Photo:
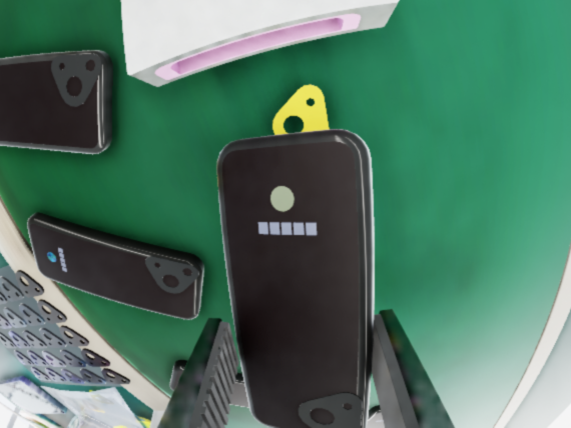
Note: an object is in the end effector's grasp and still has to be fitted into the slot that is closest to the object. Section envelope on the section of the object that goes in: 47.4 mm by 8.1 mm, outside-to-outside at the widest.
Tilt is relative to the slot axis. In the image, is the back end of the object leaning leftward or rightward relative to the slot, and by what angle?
Leftward, 10°
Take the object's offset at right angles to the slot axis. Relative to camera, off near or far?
Far
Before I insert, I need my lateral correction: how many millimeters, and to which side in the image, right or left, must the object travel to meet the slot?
2.2 mm, left
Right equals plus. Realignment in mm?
-2.2 mm
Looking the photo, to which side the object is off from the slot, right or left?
Right
